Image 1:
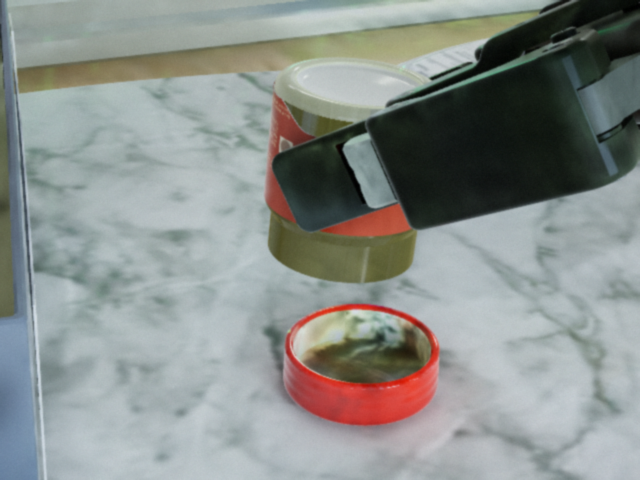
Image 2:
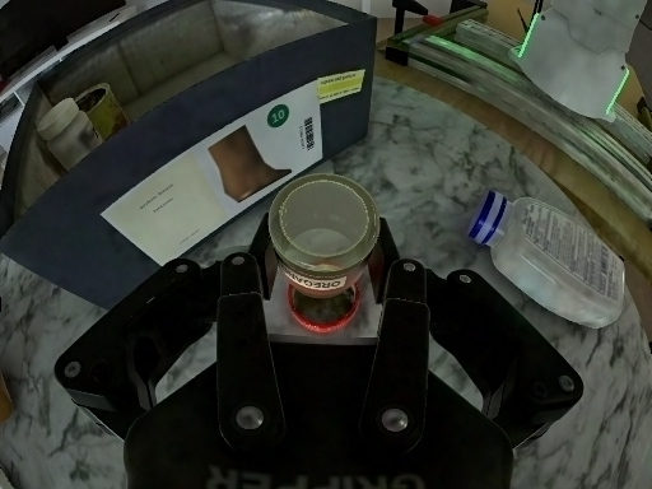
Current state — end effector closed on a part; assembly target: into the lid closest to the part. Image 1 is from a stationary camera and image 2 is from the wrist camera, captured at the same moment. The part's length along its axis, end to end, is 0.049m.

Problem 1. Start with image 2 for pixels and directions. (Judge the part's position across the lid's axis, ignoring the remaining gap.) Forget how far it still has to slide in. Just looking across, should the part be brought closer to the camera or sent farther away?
closer
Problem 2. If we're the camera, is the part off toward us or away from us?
away from us
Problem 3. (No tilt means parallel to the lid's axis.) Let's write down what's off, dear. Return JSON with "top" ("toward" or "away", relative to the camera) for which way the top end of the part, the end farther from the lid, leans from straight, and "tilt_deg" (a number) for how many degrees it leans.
{"top": "toward", "tilt_deg": 3.4}
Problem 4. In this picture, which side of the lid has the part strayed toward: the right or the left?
It has strayed toward the right.
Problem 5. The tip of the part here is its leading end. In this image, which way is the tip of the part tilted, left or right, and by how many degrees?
Left, 3.9 degrees
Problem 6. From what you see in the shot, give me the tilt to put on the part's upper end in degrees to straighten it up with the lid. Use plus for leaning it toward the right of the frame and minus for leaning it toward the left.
-3.9°
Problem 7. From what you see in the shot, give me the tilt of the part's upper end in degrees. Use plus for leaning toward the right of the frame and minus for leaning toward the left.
3.9°
